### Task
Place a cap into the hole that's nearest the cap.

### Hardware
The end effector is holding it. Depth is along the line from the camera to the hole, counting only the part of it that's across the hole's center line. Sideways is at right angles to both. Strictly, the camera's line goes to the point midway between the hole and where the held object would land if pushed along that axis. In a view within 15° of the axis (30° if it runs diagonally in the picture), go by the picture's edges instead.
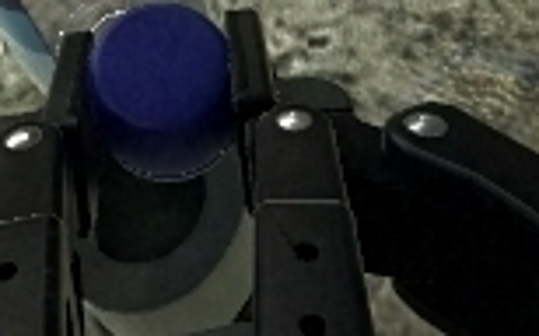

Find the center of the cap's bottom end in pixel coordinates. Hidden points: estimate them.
(169, 108)
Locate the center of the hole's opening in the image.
(141, 190)
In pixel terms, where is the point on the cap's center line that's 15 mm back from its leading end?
(166, 76)
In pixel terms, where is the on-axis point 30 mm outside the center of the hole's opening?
(109, 134)
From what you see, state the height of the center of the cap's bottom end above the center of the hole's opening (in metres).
0.0364
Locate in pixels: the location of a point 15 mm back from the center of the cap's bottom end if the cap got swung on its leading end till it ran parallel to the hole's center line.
(153, 72)
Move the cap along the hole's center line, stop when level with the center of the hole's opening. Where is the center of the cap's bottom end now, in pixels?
(201, 180)
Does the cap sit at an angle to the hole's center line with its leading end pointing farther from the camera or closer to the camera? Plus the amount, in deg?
9° farther
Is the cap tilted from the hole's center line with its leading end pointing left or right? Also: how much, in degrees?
7° left
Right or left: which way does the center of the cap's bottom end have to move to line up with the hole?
Left
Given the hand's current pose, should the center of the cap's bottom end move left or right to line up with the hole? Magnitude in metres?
0.0138 m left
